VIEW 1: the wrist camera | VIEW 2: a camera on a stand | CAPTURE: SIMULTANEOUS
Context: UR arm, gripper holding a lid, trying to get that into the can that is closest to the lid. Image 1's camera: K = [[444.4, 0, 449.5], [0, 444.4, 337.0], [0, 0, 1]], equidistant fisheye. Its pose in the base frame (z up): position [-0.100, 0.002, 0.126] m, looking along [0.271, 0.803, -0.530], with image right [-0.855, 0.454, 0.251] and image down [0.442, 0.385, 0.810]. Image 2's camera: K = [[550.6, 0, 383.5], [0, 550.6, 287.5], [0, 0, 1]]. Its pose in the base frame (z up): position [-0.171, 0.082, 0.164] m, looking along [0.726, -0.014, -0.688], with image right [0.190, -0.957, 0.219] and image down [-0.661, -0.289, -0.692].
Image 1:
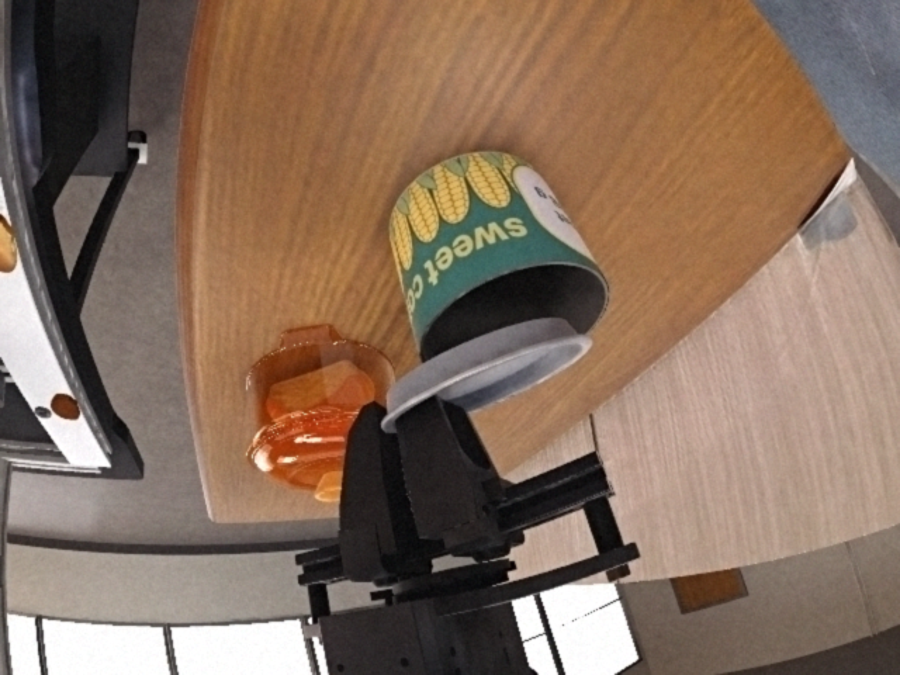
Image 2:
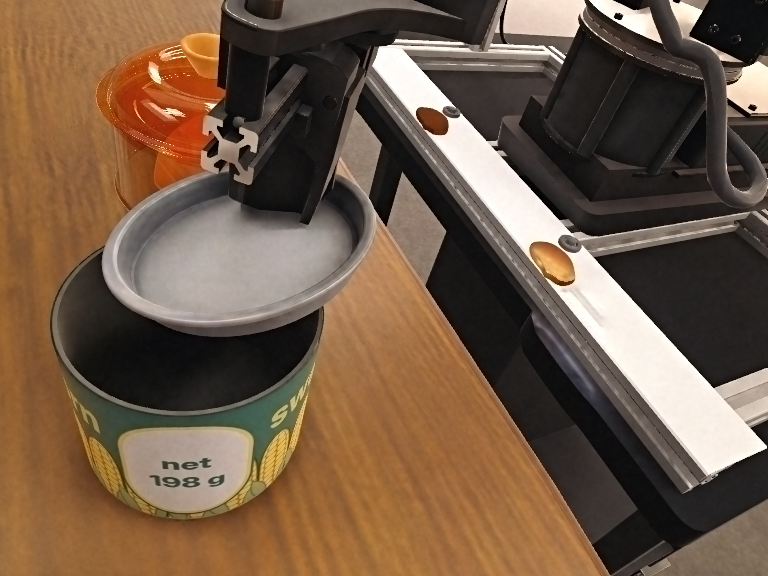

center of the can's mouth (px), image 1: (517, 330)
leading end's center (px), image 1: (479, 365)
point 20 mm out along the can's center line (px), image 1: (539, 383)
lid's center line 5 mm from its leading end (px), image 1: (485, 380)
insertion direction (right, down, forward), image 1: [-0.25, -0.81, 0.53]
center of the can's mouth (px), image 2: (197, 305)
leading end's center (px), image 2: (249, 254)
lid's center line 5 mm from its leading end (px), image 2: (245, 238)
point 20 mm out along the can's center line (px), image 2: (195, 247)
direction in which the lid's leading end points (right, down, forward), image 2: [0.04, 0.75, 0.67]
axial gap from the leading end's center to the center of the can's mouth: 10 mm
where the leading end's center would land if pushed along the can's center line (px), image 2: (247, 280)
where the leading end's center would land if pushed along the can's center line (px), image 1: (470, 339)

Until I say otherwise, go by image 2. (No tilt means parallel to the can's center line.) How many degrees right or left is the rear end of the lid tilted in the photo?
14° left.

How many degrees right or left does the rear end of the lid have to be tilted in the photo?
14° right.

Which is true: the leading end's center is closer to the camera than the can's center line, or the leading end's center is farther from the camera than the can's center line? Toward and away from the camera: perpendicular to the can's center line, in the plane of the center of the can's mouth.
farther

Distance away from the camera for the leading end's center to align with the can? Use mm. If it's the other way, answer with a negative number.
-10

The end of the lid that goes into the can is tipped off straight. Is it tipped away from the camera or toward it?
toward

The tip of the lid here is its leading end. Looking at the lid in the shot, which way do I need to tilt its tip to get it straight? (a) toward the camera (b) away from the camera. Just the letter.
b

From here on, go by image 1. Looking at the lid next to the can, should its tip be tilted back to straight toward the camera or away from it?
Its tip should be tilted back away from the camera.

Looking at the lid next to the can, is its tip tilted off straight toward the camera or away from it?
Its tip is tilted off toward the camera.
